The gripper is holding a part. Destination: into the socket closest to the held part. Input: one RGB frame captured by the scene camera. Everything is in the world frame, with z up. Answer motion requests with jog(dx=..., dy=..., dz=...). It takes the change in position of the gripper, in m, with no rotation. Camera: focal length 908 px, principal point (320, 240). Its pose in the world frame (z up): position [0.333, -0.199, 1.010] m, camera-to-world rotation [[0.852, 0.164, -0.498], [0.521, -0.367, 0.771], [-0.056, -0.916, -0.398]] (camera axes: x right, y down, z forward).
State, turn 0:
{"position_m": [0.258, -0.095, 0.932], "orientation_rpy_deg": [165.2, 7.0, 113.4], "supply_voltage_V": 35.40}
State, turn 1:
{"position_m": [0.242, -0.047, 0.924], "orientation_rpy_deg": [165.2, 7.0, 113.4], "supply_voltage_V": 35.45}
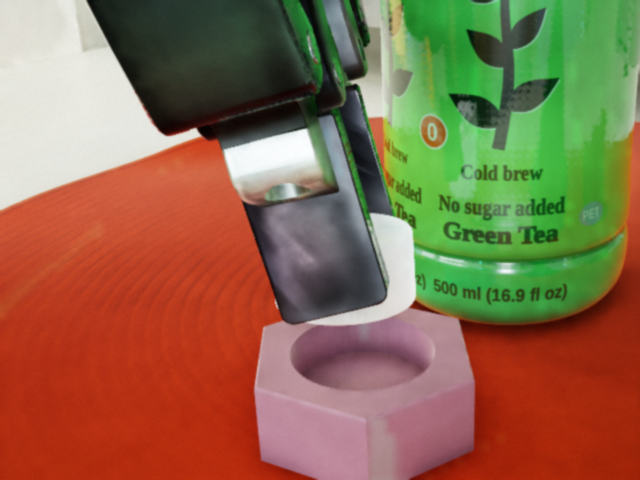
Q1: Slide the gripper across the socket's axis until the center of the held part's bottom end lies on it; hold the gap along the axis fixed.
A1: jog(dx=0.003, dy=0.001, dz=0.000)
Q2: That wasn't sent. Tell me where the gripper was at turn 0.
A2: [0.258, -0.095, 0.932]
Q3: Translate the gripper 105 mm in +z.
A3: jog(dx=0.000, dy=0.000, dz=0.105)
